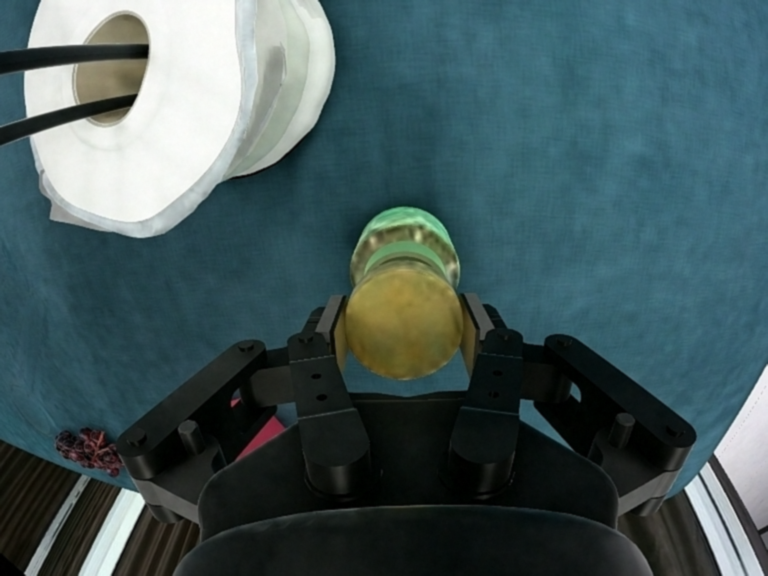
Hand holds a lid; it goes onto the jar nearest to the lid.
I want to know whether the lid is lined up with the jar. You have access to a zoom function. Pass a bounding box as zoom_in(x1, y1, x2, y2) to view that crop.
zoom_in(300, 180, 510, 390)
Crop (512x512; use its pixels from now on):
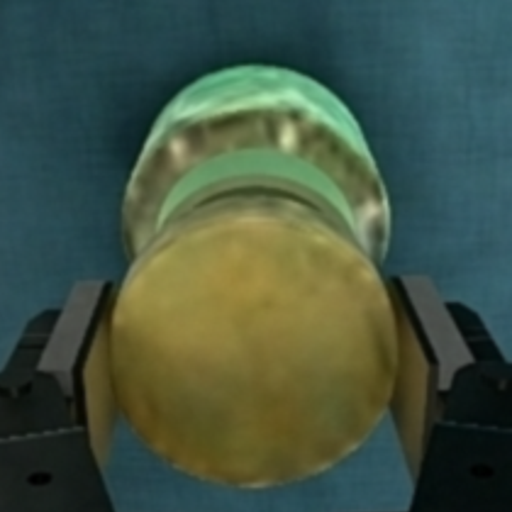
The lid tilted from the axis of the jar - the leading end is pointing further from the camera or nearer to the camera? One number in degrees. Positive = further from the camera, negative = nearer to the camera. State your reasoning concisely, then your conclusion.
If it were straight, the lid would be seen about 32° from end-on
It's seen about 22° from end-on
Its tail end leans 32 - 22 = 10° nearer to the camera, so its leading end points further from the camera
Answer: 10
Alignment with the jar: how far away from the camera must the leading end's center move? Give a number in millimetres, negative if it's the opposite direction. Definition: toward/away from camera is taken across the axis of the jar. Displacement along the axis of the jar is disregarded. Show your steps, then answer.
Leading end at (252, 327), jar at (255, 271)
Gap along the axis ≈ 26.5 mm
Pushed straight on, it lands at (253, 256)
Its miss has a component of 15.3 px nearer to the camera
Scale that way ≈ 4.44 px/mm
Offset = 15.3 / 4.44 = 3.4 mm
Answer: 3.4
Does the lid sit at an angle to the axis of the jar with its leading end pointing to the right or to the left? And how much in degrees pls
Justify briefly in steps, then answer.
Leading end at (252, 327)
10 mm back along its center line: (253, 350)
If it were straight, that would be at (252, 360)
The difference has a component of 0.9 px to the right
At about 6.13 px/mm, that's 0.9 / 6.13 = 0.1 mm
Its tail end leans asin(0.1 / 10) = 1° that way, so its leading end points to the left
Answer: 1° left
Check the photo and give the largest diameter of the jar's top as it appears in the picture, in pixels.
212
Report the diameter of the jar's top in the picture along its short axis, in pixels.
185
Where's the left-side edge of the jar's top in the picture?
(149, 270)
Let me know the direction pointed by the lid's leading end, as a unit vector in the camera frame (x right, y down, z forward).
[0.04, -0.31, 0.95]
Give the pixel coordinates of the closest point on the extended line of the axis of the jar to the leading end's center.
(254, 344)
